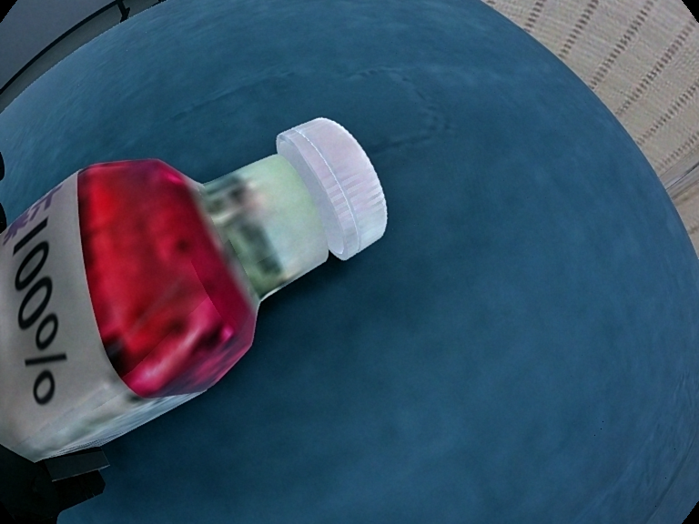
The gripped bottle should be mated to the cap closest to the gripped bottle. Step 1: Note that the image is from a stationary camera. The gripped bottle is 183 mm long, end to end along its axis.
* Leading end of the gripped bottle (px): [296, 209]
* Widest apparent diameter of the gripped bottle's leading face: 118 px
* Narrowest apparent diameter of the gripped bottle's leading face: 33 px
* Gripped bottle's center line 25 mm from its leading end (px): [215, 251]
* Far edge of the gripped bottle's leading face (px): [284, 215]
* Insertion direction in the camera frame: [0.84, -0.50, 0.21]
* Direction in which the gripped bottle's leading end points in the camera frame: [0.81, -0.47, 0.34]
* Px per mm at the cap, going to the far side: 0.7
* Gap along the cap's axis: 4 mm
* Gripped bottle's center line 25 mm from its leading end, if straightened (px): [218, 254]
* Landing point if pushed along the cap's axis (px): [309, 202]
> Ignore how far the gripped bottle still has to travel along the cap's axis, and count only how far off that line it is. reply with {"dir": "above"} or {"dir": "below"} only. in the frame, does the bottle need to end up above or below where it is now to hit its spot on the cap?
{"dir": "above"}
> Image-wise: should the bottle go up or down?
Up
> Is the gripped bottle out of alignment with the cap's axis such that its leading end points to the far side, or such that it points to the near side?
Far side
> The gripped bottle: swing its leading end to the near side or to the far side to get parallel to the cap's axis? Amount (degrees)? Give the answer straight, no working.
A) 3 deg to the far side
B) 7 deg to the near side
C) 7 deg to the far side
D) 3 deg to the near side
B
